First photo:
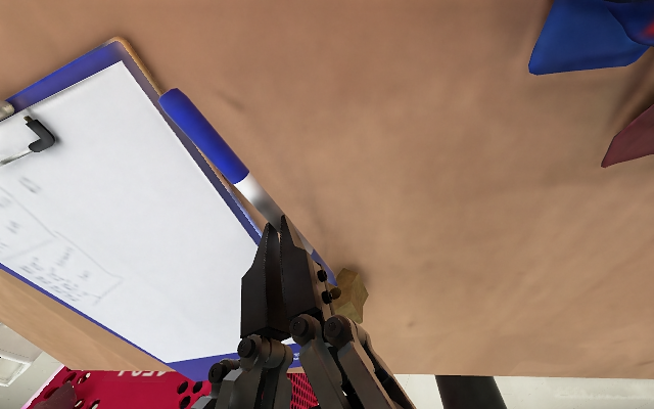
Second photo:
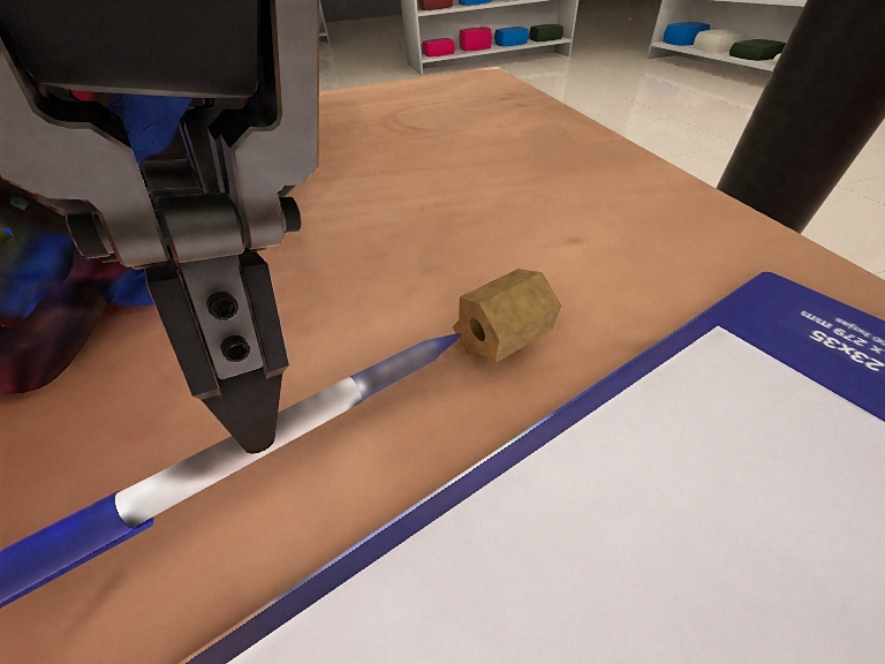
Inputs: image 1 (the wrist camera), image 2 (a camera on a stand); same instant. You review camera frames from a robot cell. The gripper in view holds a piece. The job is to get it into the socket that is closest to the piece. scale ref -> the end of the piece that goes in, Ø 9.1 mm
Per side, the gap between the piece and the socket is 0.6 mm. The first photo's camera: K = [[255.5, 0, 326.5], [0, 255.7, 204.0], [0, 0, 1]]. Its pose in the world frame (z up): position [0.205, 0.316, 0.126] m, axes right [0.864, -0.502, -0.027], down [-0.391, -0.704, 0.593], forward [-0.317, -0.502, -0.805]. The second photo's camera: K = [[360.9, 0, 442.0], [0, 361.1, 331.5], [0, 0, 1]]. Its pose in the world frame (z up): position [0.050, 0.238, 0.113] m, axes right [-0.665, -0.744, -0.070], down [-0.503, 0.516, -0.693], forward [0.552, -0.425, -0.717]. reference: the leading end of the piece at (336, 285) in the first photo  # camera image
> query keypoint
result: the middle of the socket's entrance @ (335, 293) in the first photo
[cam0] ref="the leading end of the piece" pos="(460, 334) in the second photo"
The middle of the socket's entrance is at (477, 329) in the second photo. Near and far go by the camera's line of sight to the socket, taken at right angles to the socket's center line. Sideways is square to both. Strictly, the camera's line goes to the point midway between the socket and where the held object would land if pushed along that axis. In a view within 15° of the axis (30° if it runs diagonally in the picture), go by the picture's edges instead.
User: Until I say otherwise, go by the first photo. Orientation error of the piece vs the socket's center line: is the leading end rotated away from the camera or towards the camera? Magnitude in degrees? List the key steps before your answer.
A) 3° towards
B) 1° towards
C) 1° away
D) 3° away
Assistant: Leading end at (336, 285)
50 mm back along its center line: (304, 249)
If it were straight, that would be at (311, 241)
The difference has a component of 2.9 px towards the camera
At about 0.98 px/mm, that's 2.9 / 0.98 = 3.0 mm
Its back end leans asin(3.0 / 50) = 3° that way, so its leading end points away from the camera
Final answer: D
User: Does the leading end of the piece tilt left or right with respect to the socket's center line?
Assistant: Right
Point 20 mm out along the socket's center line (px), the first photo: (325, 277)
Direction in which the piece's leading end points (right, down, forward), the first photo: [0.44, 0.66, 0.61]
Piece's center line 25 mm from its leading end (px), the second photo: (409, 361)
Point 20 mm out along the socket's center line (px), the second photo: (435, 351)
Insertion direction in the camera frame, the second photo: [0.84, -0.43, 0.33]
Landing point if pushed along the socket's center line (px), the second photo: (471, 328)
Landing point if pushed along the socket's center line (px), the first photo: (339, 290)
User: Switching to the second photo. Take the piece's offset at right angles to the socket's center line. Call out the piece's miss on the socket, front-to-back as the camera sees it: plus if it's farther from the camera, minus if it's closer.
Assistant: +4.0 mm
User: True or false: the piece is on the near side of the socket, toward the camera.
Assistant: False
